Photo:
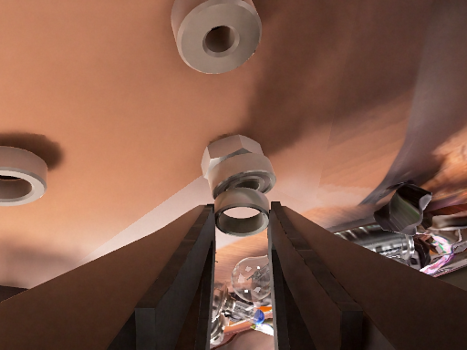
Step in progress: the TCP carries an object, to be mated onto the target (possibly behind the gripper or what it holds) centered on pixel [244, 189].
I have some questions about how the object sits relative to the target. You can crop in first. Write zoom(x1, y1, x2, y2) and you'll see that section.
zoom(170, 100, 330, 260)
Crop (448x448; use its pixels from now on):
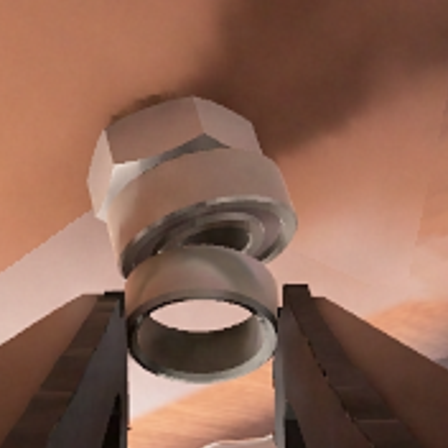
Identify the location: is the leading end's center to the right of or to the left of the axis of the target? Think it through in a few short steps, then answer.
Leading end at (200, 291), target at (209, 251)
Gap along the axis ≈ 4.2 mm
Pushed straight on, it lands at (191, 259)
Its miss has a component of 19.6 px to the left
Scale that way ≈ 8.61 px/mm
Offset = 19.6 / 8.61 = 2.3 mm
Answer: left
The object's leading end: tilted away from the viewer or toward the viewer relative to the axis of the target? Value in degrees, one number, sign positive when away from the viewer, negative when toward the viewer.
15
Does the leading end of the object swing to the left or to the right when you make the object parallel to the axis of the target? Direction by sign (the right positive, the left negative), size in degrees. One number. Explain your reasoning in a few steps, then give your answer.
Leading end at (200, 291)
10 mm back along its center line: (201, 366)
If it were straight, that would be at (222, 373)
The difference has a component of 18.0 px to the left
At about 9.25 px/mm, that's 18.0 / 9.25 = 1.9 mm
Its rear end leans asin(1.9 / 10) = 11° that way, so its leading end points to the right
Answer: -11
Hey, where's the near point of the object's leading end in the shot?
(189, 241)
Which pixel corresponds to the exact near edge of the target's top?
(198, 206)
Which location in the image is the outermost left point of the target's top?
(119, 277)
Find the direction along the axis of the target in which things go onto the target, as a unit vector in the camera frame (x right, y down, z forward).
[-0.23, -0.84, 0.50]
